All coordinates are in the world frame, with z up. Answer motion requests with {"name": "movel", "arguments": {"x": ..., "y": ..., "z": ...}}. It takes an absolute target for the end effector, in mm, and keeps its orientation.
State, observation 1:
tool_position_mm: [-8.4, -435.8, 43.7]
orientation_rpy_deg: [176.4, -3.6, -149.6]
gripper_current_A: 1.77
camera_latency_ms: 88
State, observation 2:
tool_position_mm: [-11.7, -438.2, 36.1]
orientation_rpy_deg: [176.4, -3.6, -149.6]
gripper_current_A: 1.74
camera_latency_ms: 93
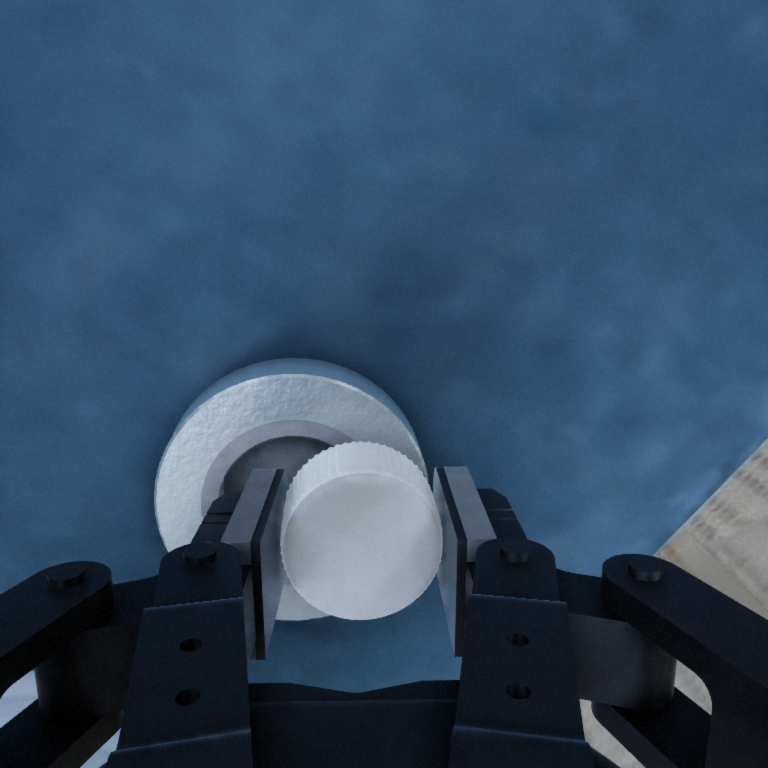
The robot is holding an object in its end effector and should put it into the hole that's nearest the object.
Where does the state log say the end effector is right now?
[-11.7, -438.2, 36.1]
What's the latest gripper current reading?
1.74 A
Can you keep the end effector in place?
{"name": "movel", "arguments": {"x": -11.7, "y": -438.2, "z": 36.1}}
